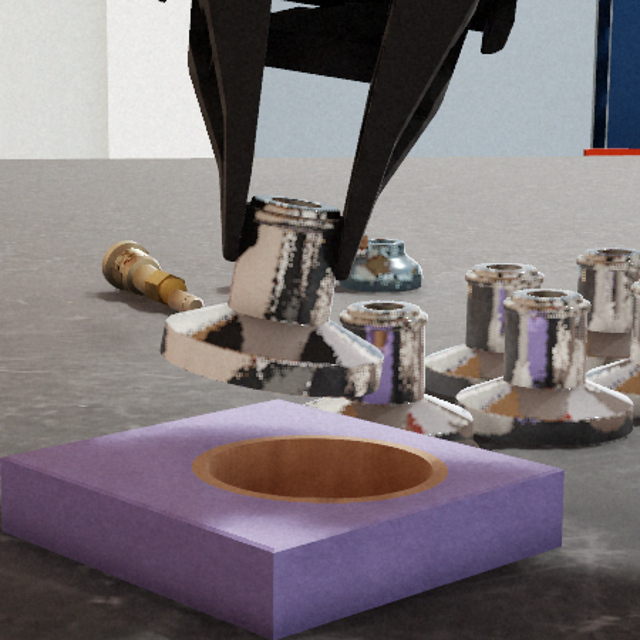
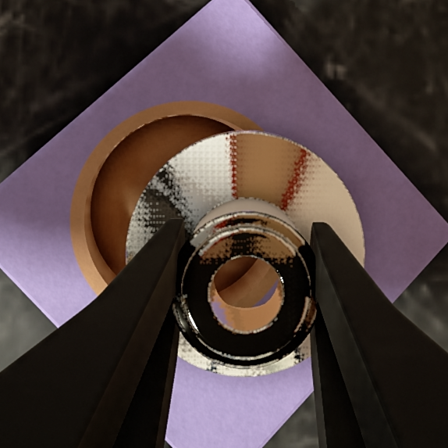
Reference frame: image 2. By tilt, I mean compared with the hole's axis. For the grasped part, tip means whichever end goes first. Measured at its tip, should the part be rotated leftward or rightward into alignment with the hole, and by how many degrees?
Leftward, 9°

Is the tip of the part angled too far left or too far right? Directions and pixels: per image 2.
Too far right

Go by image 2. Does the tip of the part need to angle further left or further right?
Further left

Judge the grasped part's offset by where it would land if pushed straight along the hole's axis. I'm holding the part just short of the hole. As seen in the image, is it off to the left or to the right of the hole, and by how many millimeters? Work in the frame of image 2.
To the right, 12.7 mm

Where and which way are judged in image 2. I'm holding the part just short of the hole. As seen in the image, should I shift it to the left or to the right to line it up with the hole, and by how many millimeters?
To the left, 12.7 mm

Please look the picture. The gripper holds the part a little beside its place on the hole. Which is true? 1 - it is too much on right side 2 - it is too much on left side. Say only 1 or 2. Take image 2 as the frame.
1

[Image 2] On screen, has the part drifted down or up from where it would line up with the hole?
Down

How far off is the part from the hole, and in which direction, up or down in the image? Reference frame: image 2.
4.3 mm down
